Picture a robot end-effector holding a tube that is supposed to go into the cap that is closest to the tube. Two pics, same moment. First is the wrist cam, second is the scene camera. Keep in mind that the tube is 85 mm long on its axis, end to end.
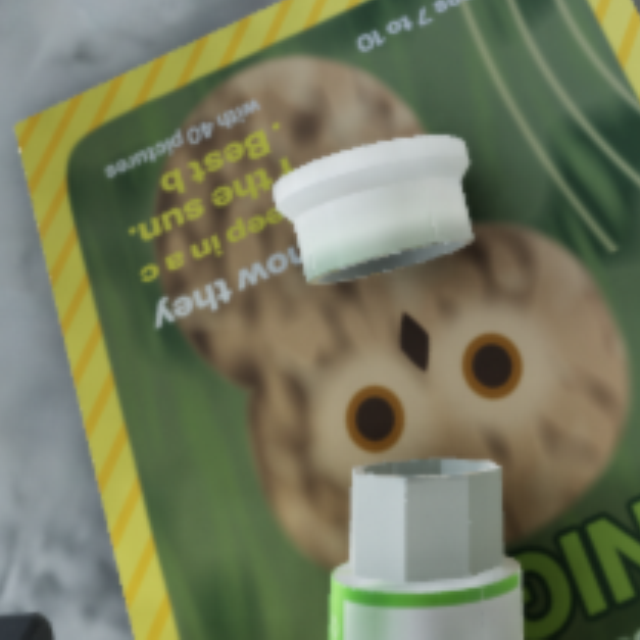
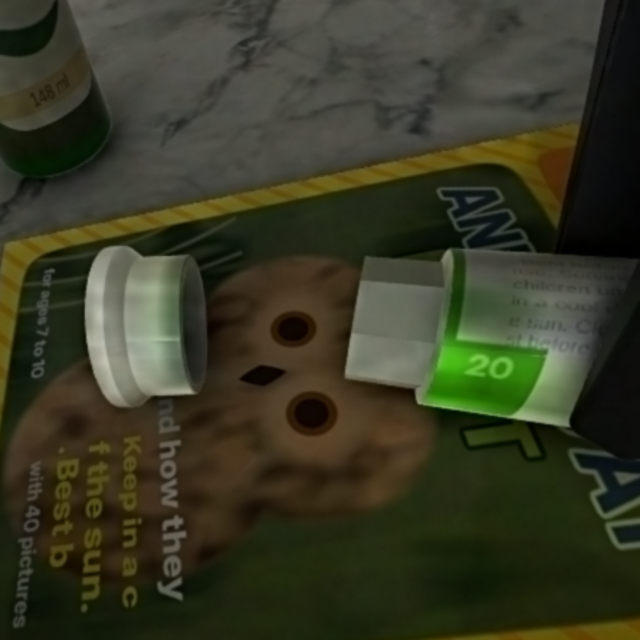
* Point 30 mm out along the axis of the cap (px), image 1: (433, 448)
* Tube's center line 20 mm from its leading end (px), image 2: (467, 332)
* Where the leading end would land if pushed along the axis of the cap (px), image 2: (193, 326)
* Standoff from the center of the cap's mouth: 32.0 mm
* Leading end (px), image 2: (354, 320)
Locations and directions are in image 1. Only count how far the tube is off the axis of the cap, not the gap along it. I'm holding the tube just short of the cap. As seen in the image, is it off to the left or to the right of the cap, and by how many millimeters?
To the left, 1.9 mm
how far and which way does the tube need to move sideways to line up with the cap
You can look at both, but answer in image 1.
1.9 mm right
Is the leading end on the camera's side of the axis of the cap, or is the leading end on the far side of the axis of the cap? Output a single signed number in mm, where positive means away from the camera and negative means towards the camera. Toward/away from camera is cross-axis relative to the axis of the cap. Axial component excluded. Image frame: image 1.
-1.5
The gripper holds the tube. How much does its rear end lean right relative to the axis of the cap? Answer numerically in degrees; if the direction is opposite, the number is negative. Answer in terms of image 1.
-13
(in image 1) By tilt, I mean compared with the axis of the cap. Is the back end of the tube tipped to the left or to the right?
left
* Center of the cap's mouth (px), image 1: (392, 262)
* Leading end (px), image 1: (425, 466)
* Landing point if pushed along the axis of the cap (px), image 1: (381, 264)
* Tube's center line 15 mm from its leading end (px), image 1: (426, 576)
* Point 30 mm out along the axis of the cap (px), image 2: (341, 320)
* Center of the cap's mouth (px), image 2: (195, 326)
